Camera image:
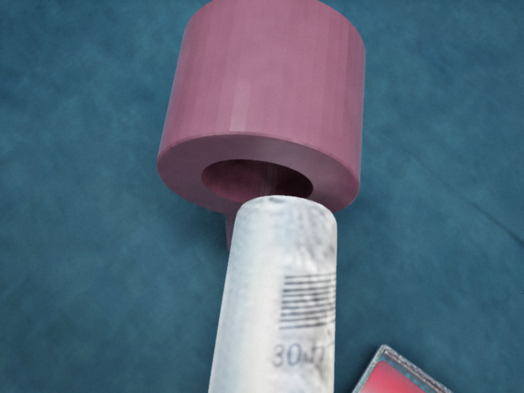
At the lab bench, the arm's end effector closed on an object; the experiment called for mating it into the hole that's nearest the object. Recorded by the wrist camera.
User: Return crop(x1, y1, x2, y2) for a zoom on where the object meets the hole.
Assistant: crop(150, 83, 460, 393)
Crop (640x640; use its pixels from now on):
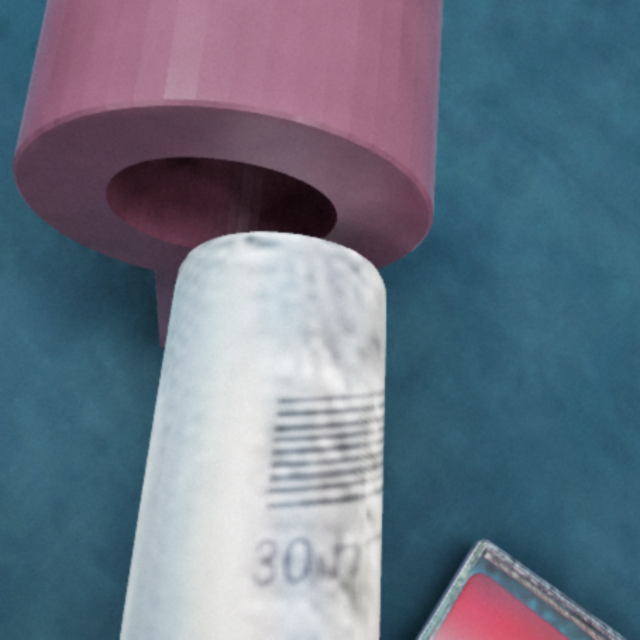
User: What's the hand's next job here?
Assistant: Swing the object's tail end 5° farther from the camera, pivoting on its leading end. Shift the object 11.4 mm left and 9.4 mm closer to the camera. Then slide it straight in.
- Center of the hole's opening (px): (220, 210)
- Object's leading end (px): (281, 276)
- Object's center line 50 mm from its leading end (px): (254, 576)
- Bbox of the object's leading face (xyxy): [181, 227, 384, 319]
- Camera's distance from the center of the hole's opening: 18.4 cm
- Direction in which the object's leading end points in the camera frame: [0.10, -0.87, 0.48]
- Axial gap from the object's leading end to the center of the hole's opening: 6.8 mm
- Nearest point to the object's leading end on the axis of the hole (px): (216, 248)
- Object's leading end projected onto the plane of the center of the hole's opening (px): (285, 239)
